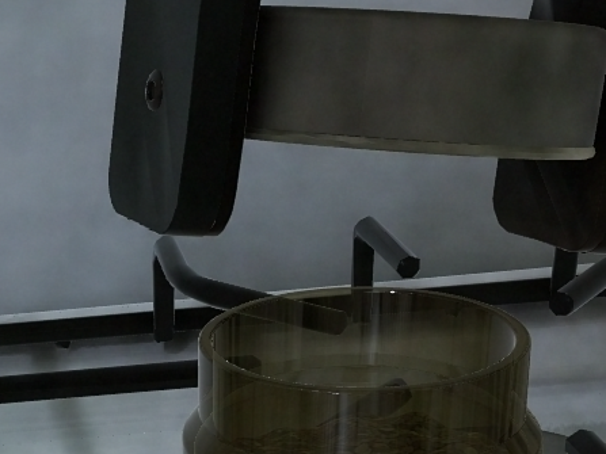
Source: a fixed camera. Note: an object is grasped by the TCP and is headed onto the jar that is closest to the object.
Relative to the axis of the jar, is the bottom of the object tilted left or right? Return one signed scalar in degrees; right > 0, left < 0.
-6
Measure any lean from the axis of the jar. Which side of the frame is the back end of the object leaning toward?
Right
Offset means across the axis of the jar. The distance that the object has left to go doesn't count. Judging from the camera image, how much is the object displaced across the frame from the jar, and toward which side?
1.7 mm toward the right
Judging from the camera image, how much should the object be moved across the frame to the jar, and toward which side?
1.7 mm toward the left
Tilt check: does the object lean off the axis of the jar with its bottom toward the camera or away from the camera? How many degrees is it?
toward, 11°
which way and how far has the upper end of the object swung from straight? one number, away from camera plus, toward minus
+11°
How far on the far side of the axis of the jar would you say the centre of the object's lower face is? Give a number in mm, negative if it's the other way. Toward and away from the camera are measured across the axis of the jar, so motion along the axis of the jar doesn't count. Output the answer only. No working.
-4.6
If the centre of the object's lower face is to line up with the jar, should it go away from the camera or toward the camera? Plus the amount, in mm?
away, 4.6 mm
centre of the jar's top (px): [360, 334]
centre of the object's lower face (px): [380, 142]
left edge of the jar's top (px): [197, 334]
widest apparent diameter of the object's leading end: 416 px
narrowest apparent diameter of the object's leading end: 16 px
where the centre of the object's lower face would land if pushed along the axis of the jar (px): [374, 346]
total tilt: 12°
